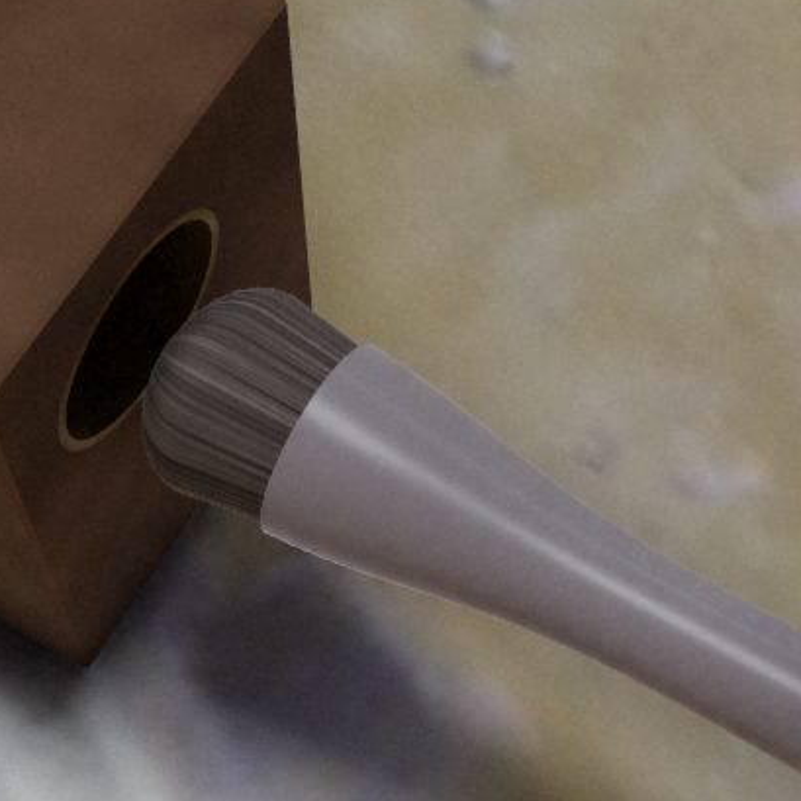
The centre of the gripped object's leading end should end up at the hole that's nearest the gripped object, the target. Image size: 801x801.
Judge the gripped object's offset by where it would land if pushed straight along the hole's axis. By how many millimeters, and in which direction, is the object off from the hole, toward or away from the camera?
2 mm away from the camera
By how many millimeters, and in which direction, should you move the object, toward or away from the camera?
2 mm toward the camera
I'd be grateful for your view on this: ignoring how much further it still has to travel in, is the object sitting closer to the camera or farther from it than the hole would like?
farther
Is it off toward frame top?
No
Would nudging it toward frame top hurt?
No
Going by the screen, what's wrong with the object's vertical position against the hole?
It's low
